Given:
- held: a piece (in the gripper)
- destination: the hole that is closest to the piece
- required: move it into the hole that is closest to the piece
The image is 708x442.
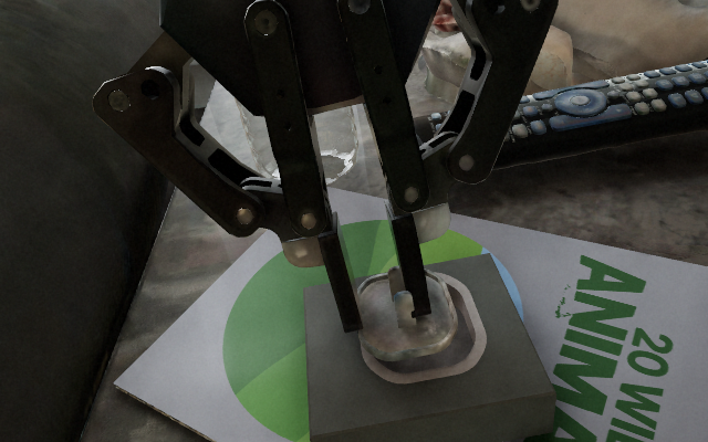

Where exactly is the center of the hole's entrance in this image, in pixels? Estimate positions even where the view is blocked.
x=418, y=322

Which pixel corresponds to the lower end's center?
x=404, y=314

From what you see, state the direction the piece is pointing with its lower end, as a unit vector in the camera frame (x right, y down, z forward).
[0.16, 0.79, 0.59]

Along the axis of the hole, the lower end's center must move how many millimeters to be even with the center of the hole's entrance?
7.0 mm

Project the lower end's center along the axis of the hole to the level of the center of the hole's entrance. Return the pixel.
x=406, y=328

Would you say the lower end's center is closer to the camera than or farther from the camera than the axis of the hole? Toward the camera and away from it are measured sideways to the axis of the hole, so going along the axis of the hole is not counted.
closer

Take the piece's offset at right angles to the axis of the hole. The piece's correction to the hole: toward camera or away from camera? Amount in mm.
Away from camera, 1.9 mm.
